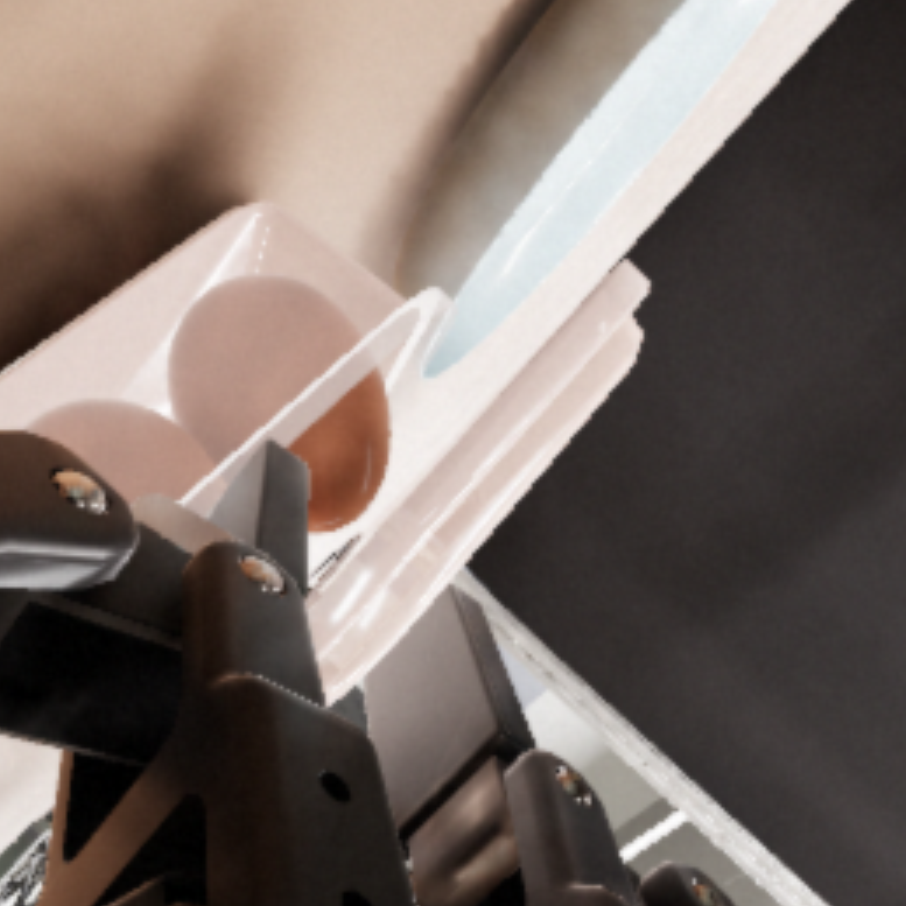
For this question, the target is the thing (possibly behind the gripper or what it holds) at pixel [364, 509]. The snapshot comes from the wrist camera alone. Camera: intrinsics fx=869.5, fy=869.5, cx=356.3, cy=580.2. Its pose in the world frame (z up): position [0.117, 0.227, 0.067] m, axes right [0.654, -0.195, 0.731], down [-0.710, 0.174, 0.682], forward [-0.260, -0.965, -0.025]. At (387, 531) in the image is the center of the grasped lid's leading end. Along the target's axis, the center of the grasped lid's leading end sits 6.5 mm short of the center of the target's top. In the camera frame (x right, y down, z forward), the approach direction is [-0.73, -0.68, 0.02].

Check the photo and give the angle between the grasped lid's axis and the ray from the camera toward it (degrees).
88°

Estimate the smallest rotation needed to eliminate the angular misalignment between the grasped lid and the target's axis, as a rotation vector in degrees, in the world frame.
[0, -1, 0]

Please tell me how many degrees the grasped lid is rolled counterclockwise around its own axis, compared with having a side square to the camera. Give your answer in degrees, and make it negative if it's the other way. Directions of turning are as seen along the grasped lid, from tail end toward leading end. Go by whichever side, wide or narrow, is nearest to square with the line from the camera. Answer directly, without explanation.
-31

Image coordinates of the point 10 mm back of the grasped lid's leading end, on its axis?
(426, 566)

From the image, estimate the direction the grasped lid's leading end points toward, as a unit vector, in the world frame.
[-0.02, 0.00, -1.00]

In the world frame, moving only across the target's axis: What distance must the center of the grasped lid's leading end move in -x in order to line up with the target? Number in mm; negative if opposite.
0.5

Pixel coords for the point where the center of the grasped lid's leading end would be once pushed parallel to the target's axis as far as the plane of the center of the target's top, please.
(362, 508)

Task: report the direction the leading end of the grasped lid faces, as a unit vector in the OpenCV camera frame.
[-0.74, -0.67, 0.03]

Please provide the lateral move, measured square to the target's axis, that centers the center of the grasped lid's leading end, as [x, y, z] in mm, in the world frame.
[-0.5, -3.0, 0.0]

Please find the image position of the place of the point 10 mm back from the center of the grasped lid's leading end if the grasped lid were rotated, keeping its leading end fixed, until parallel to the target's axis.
(426, 567)

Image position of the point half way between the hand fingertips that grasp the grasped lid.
(336, 578)

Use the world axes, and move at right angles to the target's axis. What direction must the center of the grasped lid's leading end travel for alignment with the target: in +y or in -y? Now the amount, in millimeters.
Unclear from this view: probably between 5.0 mm -y and 9.0 mm +y. A closer look or another angle would help.
